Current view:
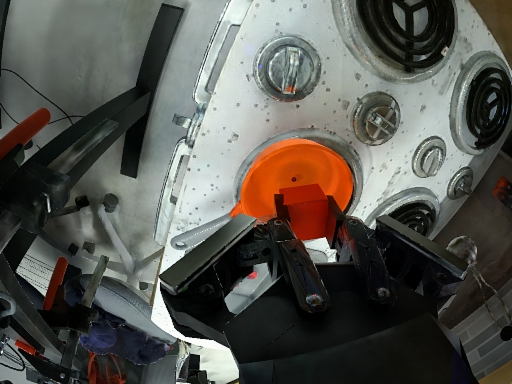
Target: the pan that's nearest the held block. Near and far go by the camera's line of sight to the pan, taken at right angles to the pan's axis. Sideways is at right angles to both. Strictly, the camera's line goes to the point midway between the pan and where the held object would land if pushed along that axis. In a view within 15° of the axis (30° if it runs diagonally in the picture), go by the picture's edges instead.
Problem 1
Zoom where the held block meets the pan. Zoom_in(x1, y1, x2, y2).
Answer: zoom_in(200, 110, 370, 280)
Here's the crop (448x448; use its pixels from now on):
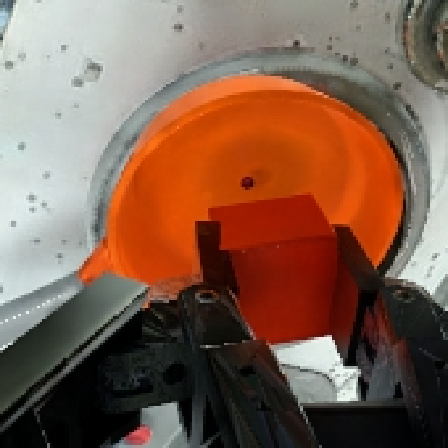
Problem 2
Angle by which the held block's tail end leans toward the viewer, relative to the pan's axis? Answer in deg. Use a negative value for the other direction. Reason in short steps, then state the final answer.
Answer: If it were straight, the held block would be seen about 41° from end-on
It's seen about 27° from end-on
Its tail end leans 41 - 27 = 14° toward the viewer, so its leading end points away from the viewer
Answer: 14
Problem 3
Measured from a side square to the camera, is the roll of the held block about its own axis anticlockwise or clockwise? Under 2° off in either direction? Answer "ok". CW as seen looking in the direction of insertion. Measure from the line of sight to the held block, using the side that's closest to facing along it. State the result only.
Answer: clockwise
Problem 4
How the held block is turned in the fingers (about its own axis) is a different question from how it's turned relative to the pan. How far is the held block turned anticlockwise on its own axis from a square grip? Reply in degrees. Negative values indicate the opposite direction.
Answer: 10
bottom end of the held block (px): [264, 246]
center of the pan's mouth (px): [260, 229]
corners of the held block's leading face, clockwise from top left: [206, 206], [312, 191], [317, 282], [218, 297]
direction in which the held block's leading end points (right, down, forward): [0.02, -0.39, 0.92]
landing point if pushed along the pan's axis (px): [259, 229]
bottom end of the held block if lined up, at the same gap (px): [265, 245]
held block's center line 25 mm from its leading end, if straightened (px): [285, 305]
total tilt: 13°
